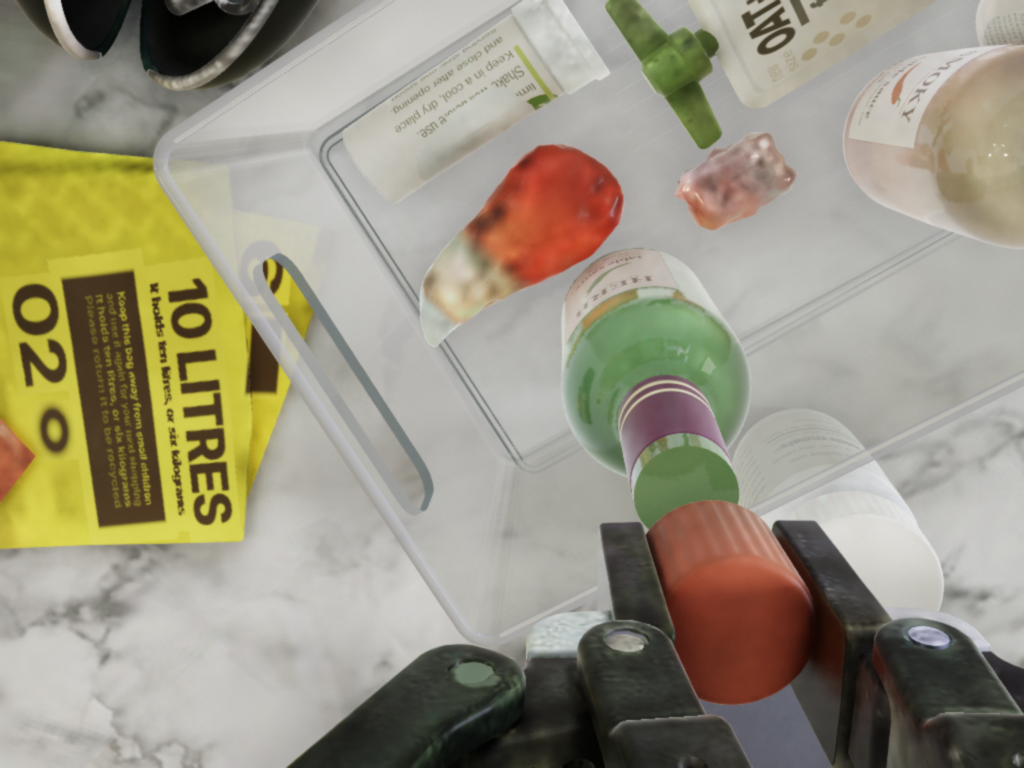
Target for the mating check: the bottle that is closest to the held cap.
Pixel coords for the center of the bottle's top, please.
x=686, y=495
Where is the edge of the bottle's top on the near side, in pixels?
x=672, y=447
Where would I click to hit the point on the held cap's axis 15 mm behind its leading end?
x=726, y=612
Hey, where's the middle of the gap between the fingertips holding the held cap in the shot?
x=702, y=578
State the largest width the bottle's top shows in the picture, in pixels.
107
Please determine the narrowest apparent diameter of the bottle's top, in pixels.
97
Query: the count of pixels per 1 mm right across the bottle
5.2
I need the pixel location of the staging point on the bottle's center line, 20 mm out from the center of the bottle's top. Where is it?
x=698, y=538
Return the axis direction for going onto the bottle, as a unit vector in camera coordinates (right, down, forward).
[0.06, -0.27, 0.96]
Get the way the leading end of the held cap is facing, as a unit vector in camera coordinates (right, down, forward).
[0.00, -0.26, 0.97]
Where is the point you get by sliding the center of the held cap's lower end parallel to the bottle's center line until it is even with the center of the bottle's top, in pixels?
x=683, y=486
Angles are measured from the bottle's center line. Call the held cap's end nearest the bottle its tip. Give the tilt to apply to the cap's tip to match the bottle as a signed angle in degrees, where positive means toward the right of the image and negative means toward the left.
+3°
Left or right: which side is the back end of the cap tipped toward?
Right
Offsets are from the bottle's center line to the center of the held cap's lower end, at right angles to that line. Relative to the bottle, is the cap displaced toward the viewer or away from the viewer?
Toward the viewer
